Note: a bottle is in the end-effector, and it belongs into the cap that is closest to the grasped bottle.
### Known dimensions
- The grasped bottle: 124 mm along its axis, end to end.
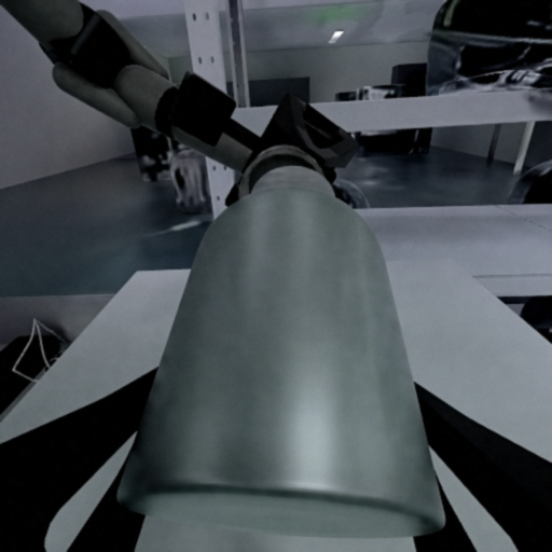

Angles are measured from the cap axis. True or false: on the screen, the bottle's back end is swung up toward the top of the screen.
False
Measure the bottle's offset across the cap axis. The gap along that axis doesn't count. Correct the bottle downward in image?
Yes
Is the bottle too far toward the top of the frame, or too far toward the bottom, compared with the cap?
Too far toward the top
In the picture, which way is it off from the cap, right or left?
right
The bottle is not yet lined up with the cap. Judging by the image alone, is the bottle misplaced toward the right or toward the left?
Toward the right
